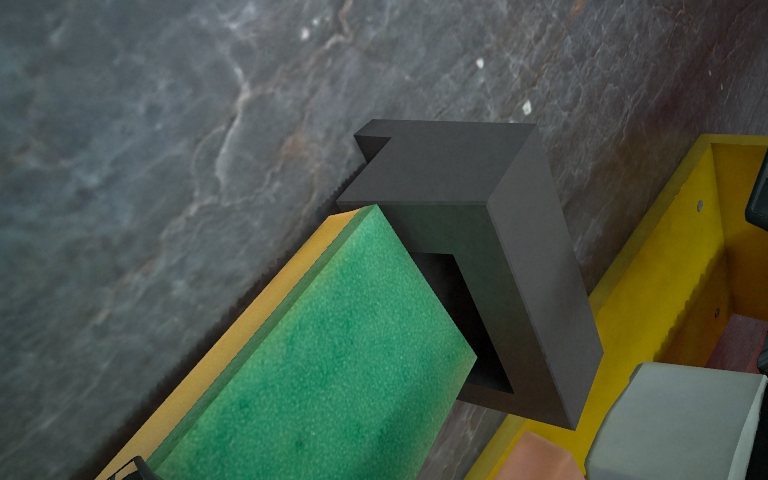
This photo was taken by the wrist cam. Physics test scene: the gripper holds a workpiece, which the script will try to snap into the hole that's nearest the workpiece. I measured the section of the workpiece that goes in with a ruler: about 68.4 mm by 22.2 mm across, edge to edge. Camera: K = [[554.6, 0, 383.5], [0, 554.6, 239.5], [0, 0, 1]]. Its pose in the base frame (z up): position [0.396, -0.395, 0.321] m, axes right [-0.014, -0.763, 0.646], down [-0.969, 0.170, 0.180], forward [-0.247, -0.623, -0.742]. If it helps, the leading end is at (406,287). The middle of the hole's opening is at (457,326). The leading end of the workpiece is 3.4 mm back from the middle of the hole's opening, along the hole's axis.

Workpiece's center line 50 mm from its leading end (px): (324,410)
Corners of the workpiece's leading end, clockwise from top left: (329,213), (377,203), (478,357), (430,354)

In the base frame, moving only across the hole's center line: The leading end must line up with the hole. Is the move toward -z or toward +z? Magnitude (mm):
+z, 9.7 mm
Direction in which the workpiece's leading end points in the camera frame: [0.49, -0.65, 0.59]

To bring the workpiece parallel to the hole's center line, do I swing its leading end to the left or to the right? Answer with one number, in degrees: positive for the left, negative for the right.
-0.4

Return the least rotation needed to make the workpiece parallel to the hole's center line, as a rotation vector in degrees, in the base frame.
[-1, -1, 1]

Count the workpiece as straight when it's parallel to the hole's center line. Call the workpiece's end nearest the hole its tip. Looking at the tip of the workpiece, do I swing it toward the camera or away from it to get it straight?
Toward

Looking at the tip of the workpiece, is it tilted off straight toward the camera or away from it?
Away

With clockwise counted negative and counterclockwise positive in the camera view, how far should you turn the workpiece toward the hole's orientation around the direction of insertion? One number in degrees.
-9.6°

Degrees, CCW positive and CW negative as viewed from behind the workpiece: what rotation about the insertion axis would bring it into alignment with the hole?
-9.6°

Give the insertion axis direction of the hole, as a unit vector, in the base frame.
[0.50, -0.84, -0.21]
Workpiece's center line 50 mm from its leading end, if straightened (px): (323,411)

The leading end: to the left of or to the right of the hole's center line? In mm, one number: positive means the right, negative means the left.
-21.5

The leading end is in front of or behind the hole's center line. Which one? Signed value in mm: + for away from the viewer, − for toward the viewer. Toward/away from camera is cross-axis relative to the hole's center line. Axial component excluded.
-9.7

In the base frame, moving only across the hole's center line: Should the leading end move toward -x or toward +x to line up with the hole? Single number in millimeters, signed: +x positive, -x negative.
-17.4
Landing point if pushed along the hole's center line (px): (411,280)
